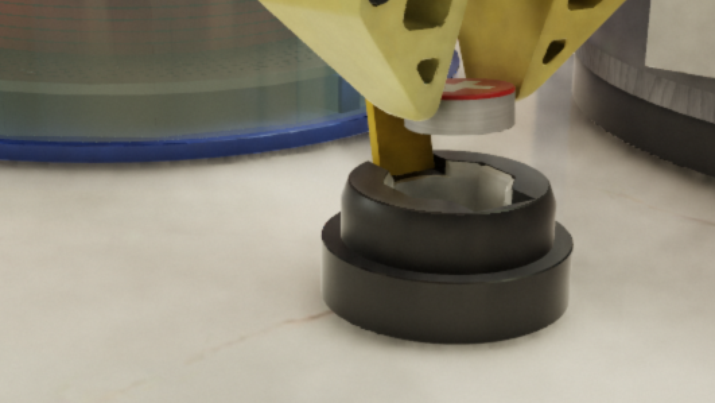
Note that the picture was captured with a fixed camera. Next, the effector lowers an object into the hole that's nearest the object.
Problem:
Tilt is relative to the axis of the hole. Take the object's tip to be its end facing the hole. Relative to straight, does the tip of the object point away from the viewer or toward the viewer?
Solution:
toward

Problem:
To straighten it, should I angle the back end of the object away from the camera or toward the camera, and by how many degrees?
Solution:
Toward the camera, 5.5 degrees

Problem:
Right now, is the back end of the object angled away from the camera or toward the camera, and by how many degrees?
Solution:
Away from the camera, 5.5 degrees

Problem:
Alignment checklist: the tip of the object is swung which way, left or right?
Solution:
right

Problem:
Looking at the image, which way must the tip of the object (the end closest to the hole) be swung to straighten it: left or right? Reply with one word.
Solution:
left
